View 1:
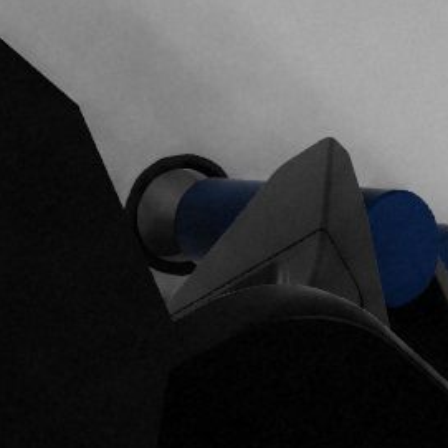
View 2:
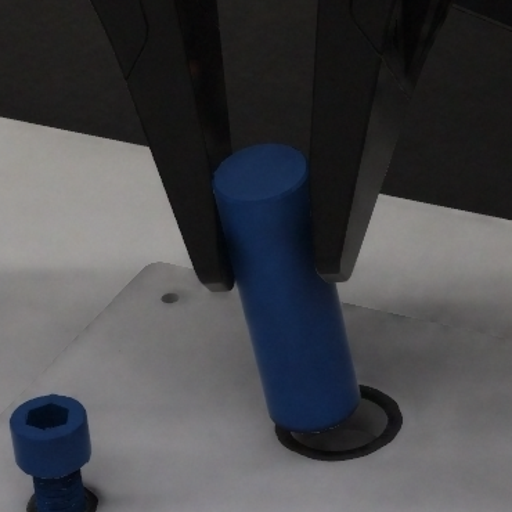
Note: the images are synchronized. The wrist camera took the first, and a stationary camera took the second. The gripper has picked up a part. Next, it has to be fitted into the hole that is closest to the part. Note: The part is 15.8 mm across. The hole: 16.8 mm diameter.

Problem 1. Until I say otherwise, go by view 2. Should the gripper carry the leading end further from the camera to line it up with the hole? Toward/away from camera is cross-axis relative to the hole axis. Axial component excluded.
yes
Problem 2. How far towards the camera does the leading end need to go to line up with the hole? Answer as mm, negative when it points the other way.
-1
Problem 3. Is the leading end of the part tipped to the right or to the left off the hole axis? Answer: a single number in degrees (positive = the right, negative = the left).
6
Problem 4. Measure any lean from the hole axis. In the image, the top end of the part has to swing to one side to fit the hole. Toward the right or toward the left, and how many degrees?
Toward the right, 6°
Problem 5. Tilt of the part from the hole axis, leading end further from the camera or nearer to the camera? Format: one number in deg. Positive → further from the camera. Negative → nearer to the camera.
5
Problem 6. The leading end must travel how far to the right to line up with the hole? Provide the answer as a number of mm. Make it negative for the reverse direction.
4
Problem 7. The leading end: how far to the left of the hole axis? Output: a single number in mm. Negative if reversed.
4
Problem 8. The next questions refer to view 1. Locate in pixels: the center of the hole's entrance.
[182, 215]
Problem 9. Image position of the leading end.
[212, 222]
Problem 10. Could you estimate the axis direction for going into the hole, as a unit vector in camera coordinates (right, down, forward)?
[-0.48, -0.03, 0.88]
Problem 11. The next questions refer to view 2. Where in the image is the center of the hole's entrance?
[337, 421]
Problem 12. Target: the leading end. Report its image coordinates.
[314, 403]
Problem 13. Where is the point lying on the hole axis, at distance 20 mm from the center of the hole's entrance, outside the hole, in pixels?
[329, 323]
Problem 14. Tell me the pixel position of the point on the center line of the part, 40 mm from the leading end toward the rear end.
[270, 218]
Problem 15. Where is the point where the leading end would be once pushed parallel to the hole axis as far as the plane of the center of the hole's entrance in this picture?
[316, 427]
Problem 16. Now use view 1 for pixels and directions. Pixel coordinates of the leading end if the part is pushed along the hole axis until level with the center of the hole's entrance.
[201, 219]
